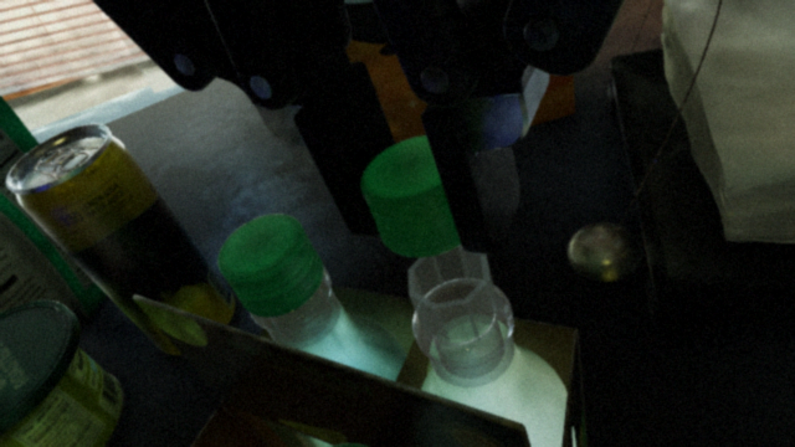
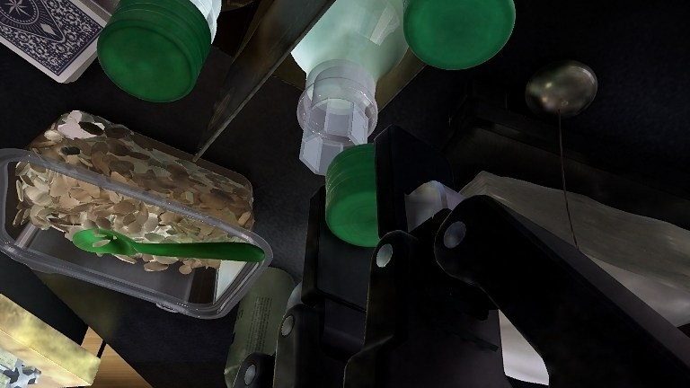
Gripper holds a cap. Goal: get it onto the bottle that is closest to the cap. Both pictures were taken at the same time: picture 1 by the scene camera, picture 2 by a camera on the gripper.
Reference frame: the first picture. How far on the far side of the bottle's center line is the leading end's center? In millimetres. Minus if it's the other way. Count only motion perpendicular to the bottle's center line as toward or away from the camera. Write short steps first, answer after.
The first picture: leading end at (433, 224), bottle at (447, 273)
The second picture: leading end at (370, 172), bottle at (332, 154)
Let g be the gap along the axis, d the offset away from the first picture's camera, and s the offset to the right in the first picture
s ≈ 0.4 mm
In the first picture it looks 12.3 mm out along the axis: 0.68 g + 0.74 d = 12.3
In the second picture it looks 11.4 mm across the axis (right is positive): 1.0 d + 0.08 s = 11.4
Solving: g = 5.7 mm, d = 11.4 mm
Answer: 11.4
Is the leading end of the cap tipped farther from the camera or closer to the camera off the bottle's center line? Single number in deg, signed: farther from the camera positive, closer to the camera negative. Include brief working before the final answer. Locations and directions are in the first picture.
If it were straight, the cap would be seen about 48° from end-on
It's seen about 51° from end-on
Its tail end leans 51 - 48 = 3° farther from the camera, so its leading end points closer to the camera
Answer: -3
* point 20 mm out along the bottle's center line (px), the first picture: (427, 211)
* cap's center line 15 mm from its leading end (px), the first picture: (415, 175)
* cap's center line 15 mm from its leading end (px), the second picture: (371, 212)
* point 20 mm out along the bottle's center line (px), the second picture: (326, 207)
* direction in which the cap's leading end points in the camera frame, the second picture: [0.01, -0.73, 0.68]
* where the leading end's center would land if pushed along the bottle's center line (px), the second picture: (371, 158)
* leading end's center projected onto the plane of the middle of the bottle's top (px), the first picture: (438, 240)
